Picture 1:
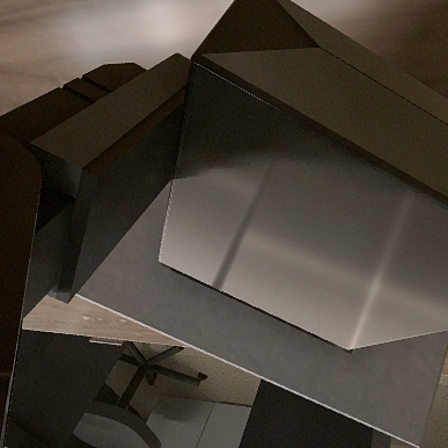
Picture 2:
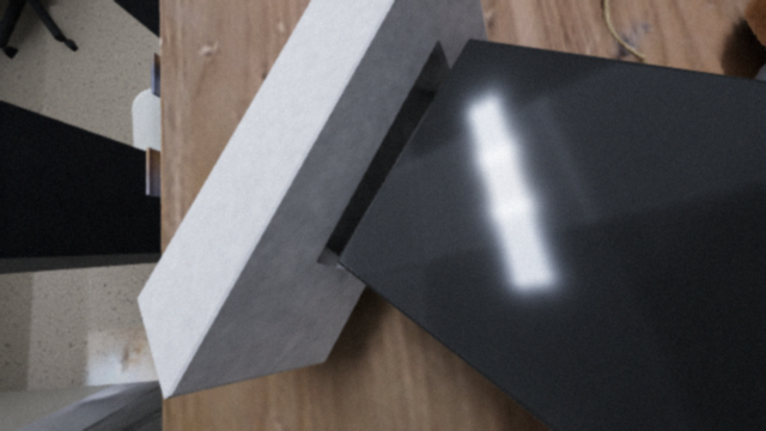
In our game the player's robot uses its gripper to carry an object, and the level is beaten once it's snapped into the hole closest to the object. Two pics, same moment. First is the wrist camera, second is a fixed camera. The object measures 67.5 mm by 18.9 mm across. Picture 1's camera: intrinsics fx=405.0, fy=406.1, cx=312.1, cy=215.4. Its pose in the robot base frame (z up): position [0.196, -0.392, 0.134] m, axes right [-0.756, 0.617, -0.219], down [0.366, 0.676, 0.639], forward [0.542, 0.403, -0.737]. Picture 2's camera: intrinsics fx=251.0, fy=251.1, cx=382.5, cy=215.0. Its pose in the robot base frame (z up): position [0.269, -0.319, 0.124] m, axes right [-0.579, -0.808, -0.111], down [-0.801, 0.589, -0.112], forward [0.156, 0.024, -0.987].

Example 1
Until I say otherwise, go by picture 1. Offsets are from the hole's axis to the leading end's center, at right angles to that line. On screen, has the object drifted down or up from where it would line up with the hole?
Down
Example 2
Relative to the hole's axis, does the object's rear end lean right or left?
Right
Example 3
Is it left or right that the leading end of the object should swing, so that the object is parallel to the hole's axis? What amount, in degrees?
6 deg right
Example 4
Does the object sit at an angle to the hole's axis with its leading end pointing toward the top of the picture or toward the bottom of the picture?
Down
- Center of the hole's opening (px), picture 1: [272, 280]
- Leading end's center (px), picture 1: [267, 282]
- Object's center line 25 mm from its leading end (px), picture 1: [292, 261]
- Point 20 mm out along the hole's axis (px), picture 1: [284, 273]
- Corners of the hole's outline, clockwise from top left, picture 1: [193, 206], [372, 294], [351, 354], [159, 264]
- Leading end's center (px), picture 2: [409, 162]
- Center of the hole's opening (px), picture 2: [397, 167]
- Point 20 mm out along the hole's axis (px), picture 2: [454, 185]
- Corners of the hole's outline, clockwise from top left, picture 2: [438, 38], [459, 94], [362, 273], [315, 262]
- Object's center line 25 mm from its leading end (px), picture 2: [492, 198]
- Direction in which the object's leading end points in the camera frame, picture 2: [-0.77, -0.45, 0.45]
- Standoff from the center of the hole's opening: 5 mm
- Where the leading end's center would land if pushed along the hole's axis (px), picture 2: [396, 158]
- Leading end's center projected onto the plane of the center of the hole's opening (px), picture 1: [265, 283]
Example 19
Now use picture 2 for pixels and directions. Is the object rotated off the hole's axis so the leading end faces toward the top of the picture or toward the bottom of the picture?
Up
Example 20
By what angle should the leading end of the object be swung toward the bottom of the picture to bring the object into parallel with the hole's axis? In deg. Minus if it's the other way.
6
